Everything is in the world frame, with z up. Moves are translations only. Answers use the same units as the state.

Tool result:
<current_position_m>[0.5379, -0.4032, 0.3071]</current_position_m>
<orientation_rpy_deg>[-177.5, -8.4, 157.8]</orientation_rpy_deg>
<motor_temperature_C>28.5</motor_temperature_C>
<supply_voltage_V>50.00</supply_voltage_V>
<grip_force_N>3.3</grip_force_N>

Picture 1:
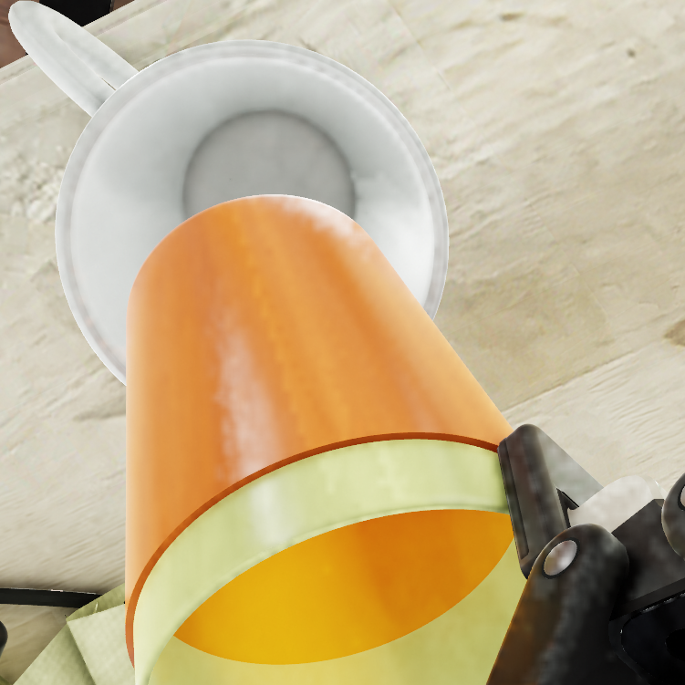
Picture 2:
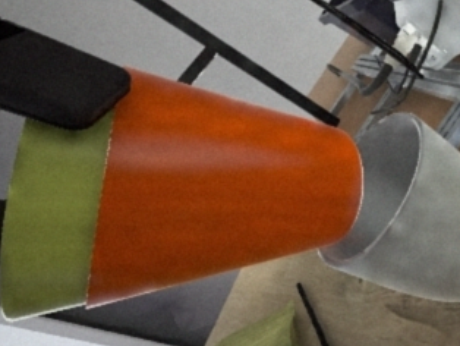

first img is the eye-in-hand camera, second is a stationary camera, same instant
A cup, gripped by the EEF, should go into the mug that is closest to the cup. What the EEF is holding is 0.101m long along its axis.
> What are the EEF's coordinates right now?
[0.5379, -0.4032, 0.3071]
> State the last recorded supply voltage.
50.00 V
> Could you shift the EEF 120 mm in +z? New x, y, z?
[0.5379, -0.4032, 0.4271]
